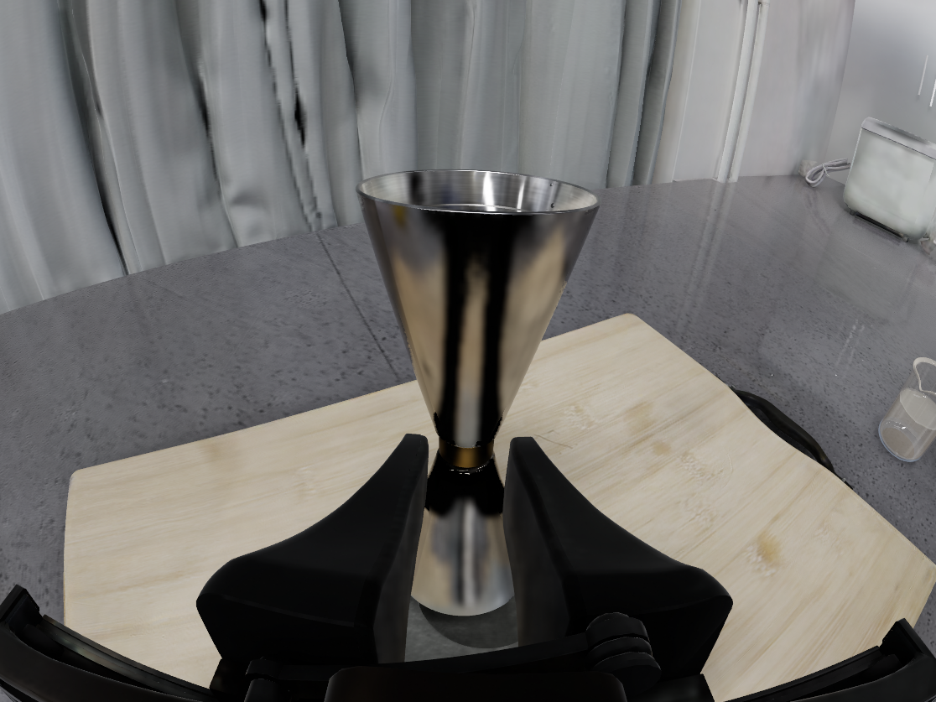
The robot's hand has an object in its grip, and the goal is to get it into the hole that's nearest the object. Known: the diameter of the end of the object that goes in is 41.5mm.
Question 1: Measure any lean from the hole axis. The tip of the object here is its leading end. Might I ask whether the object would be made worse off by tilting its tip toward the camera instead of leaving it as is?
Yes

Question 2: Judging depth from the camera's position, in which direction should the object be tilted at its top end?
Toward the camera's position

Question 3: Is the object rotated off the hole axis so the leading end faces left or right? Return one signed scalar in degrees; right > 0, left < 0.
0

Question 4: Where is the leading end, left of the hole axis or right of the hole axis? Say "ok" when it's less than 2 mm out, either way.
Left

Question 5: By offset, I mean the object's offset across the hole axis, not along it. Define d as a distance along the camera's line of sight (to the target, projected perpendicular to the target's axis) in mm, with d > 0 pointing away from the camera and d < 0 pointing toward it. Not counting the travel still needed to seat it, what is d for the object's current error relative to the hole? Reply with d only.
7

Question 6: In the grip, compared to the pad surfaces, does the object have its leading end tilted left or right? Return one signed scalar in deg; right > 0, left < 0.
1

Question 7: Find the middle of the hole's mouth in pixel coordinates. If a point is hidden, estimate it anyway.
(484, 585)

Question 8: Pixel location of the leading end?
(461, 561)

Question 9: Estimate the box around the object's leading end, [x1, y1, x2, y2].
[396, 514, 527, 615]

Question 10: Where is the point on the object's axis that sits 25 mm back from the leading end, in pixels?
(463, 511)

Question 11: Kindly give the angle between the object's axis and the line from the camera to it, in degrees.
35

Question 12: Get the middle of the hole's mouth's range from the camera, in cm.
15.8 cm

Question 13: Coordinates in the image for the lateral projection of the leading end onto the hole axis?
(485, 580)

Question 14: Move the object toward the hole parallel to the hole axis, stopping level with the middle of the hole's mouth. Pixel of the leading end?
(461, 566)
